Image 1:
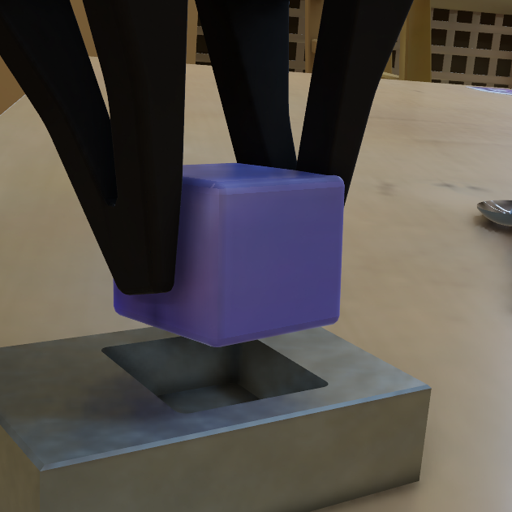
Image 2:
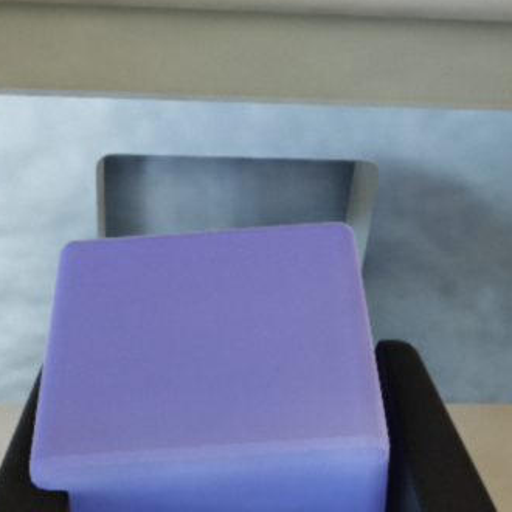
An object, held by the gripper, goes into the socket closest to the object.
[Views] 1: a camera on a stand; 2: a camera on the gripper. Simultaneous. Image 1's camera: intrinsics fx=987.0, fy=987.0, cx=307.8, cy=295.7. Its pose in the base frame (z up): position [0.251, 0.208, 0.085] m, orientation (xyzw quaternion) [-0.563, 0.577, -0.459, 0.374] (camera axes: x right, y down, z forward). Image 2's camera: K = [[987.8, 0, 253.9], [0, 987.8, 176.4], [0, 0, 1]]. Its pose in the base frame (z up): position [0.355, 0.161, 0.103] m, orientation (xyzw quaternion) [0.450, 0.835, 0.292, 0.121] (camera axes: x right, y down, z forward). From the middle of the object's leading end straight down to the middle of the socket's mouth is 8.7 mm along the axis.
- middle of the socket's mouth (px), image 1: (212, 366)
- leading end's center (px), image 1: (225, 320)
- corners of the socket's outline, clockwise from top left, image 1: (97, 348), (238, 327), (332, 385), (180, 415)
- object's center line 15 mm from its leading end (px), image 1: (227, 236)
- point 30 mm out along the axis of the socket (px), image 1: (222, 201)
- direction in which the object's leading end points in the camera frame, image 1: [-0.03, 0.98, 0.21]
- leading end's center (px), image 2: (217, 322)
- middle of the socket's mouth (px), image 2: (231, 270)
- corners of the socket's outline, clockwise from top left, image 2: (95, 153), (382, 160), (343, 367), (100, 365)
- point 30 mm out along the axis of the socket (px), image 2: (245, 496)
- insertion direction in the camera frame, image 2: [-0.06, -0.60, 0.80]
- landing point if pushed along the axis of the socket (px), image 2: (215, 267)
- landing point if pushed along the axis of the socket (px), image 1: (222, 365)
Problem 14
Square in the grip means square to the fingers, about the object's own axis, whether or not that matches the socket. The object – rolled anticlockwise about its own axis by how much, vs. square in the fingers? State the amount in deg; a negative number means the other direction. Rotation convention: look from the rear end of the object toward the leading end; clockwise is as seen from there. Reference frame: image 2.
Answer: 8
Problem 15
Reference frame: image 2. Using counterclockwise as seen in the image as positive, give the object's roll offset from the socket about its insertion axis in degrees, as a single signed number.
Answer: 8
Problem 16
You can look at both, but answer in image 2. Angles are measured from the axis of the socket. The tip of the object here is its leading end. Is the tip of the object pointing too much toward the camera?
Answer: Yes
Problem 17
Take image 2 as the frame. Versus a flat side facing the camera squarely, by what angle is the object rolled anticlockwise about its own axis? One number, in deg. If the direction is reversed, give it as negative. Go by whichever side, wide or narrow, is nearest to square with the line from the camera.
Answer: 4
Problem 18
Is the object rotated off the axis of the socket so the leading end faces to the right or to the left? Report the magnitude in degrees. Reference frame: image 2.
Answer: 1° right
